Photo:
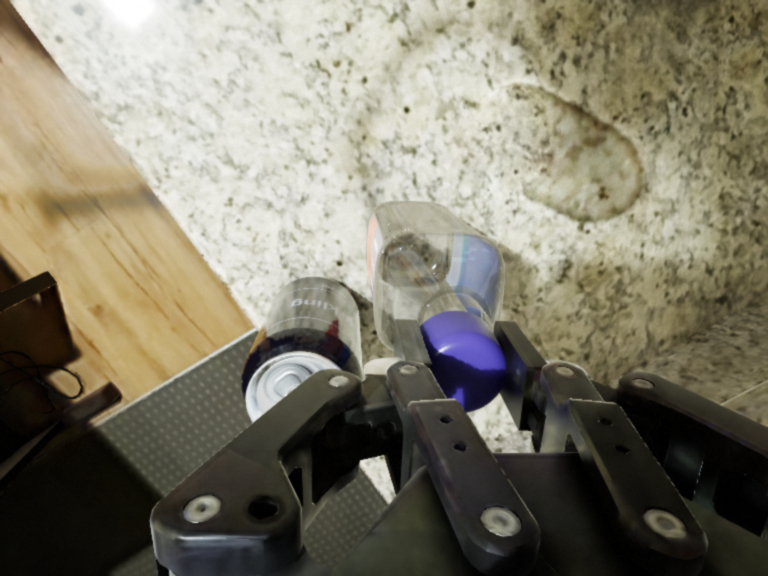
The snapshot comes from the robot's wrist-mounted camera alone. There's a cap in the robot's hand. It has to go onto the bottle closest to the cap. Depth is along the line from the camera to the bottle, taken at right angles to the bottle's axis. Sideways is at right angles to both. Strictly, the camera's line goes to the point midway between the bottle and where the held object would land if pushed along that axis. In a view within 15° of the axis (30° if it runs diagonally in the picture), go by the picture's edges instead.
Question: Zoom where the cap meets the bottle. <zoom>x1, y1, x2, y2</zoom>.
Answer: <zoom>350, 230, 550, 430</zoom>
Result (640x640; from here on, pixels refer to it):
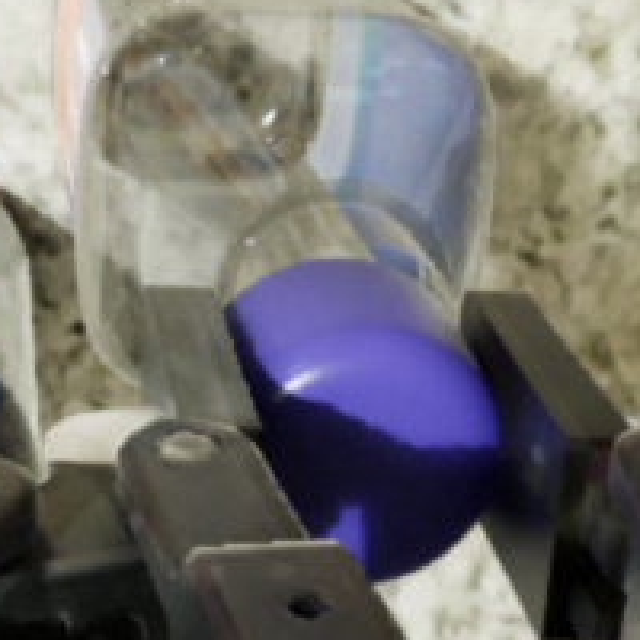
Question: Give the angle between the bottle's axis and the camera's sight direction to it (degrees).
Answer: 27 degrees
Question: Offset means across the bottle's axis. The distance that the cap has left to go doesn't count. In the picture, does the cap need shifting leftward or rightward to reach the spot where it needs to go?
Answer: It needs shifting rightward.
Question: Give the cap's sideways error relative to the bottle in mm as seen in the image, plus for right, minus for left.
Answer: -5.6 mm
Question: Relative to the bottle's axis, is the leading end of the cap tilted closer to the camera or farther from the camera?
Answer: closer
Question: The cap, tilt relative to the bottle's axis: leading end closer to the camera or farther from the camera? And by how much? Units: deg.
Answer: closer, 3 degrees
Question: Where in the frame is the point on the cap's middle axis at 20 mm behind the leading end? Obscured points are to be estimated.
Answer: (365, 477)
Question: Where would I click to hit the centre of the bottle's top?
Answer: (358, 341)
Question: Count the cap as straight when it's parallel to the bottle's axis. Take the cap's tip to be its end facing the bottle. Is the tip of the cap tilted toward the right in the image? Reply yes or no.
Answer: yes
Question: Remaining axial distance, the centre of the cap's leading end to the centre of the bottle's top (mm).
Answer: 11.6 mm
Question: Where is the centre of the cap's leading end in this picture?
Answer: (326, 382)
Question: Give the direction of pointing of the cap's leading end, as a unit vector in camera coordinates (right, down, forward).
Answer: [-0.07, -0.36, 0.93]
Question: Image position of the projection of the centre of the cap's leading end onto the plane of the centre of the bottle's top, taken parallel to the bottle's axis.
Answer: (306, 341)
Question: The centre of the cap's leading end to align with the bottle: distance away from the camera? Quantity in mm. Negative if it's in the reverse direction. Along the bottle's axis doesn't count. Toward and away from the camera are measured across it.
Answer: +3.1
